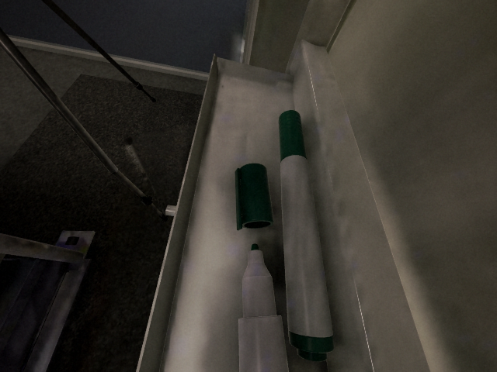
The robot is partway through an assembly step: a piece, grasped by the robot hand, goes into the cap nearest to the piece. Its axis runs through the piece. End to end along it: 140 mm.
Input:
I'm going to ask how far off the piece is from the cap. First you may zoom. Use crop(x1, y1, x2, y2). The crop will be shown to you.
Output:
crop(180, 210, 310, 340)
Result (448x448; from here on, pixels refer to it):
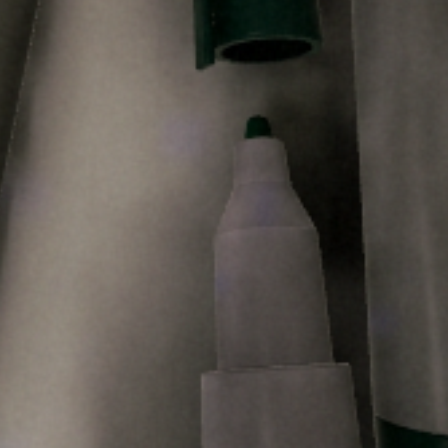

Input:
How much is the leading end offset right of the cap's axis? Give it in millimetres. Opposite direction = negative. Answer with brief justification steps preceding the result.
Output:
Leading end at [257, 116], cap at [266, 50]
Gap along the axis ≈ 9.2 mm
Pushed straight in, it lands at [252, 55]
Its miss has a component of 14.4 px left
Scale that way ≈ 6.54 px/mm
Offset = 14.4 / 6.54 = 2.2 mm
=> -2.2

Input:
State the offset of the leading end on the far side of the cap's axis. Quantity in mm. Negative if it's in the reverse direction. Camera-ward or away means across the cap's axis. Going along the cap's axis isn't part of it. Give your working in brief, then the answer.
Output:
Leading end at [257, 116], cap at [266, 50]
Gap along the axis ≈ 9.2 mm
Pushed straight in, it lands at [252, 55]
Its miss has a component of 3.6 px away from the camera
Scale that way ≈ 1.58 px/mm
Offset = 3.6 / 1.58 = 2.3 mm
=> 2.3

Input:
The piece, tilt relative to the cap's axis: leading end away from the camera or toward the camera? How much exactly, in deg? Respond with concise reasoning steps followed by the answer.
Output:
If it were straight, the piece would be seen about 82° from end-on
It's seen about 71° from end-on
Its rear end leans 82 - 71 = 11° toward the camera, so its leading end points away from the camera
=> Away, 11°
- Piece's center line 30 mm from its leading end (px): [275, 368]
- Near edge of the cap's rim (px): [266, 38]
